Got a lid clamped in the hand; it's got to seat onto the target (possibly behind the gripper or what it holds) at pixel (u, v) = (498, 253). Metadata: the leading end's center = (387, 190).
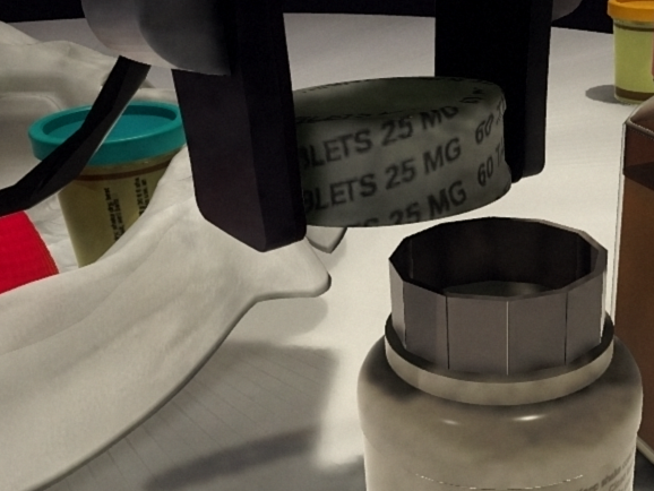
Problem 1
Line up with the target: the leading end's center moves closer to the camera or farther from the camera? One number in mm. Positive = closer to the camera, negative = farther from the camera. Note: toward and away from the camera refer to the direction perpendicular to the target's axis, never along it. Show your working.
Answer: Leading end at (387, 190), target at (498, 253)
Gap along the axis ≈ 7.1 mm
Pushed straight on, it lands at (390, 231)
Its miss has a component of 24.2 px farther from the camera
Scale that way ≈ 2.43 px/mm
Offset = 24.2 / 2.43 = 10.0 mm
Answer: 10.0
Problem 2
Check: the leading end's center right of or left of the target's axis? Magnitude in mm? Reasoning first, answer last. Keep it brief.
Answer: Leading end at (387, 190), target at (498, 253)
Gap along the axis ≈ 7.1 mm
Pushed straight on, it lands at (390, 231)
Its miss has a component of 107.7 px left
Scale that way ≈ 6.32 px/mm
Offset = 107.7 / 6.32 = 17.0 mm
Answer: left, 17.0 mm
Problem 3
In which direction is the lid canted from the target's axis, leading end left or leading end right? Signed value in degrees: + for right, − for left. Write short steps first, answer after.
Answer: Leading end at (387, 190)
10 mm back along its center line: (382, 127)
If it were straight, that would be at (384, 129)
The difference has a component of 2.9 px left
At about 6.45 px/mm, that's 2.9 / 6.45 = 0.4 mm
Its upper end leans asin(0.4 / 10) = 2° that way, so its leading end points right
Answer: 2
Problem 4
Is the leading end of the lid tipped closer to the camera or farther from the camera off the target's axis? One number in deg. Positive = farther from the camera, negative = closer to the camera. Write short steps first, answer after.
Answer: If it were straight, the lid would be seen about 71° from end-on
It's seen about 75° from end-on
Its upper end leans 75 - 71 = 4° farther from the camera, so its leading end points closer to the camera
Answer: -4
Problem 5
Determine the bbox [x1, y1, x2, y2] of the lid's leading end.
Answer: [263, 160, 511, 227]
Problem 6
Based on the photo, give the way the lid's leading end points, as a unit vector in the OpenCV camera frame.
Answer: [0.06, 0.92, 0.38]
